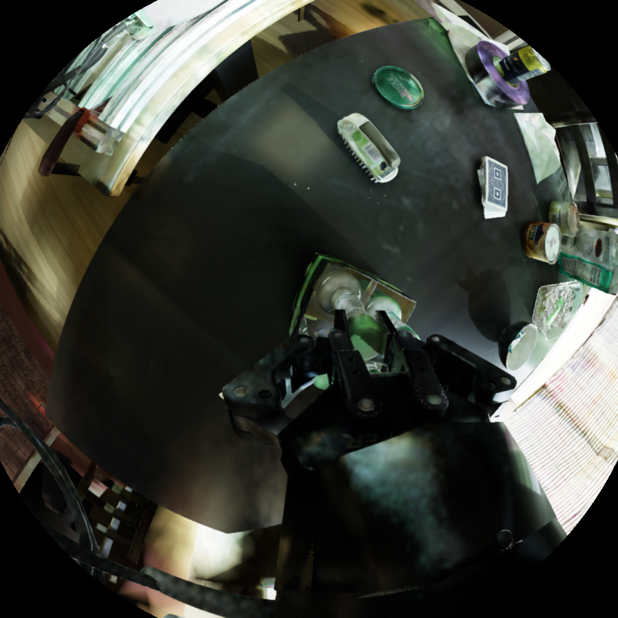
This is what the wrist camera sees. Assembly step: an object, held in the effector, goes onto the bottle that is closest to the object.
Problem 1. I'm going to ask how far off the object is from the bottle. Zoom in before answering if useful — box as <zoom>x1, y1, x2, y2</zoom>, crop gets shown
<zoom>320, 300, 420, 400</zoom>
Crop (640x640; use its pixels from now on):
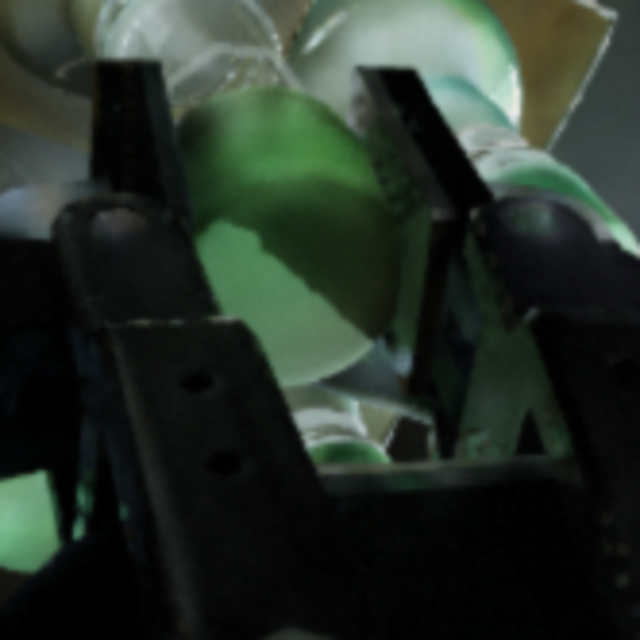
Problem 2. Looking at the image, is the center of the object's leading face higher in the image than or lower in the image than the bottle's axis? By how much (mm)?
Lower, 0.6 mm
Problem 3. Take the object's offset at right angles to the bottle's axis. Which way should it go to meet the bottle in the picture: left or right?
Right
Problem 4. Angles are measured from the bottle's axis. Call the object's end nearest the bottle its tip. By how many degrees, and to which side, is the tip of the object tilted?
8° to the right
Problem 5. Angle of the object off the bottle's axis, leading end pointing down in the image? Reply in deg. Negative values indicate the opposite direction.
-1
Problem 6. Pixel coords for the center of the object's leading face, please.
(256, 186)
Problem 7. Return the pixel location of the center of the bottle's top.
(230, 118)
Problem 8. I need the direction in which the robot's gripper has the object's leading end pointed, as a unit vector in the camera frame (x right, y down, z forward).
[0.05, -0.37, 0.93]
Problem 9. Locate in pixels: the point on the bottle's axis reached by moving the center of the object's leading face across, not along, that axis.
(272, 180)
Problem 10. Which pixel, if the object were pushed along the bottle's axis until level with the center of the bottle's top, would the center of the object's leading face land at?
(216, 124)
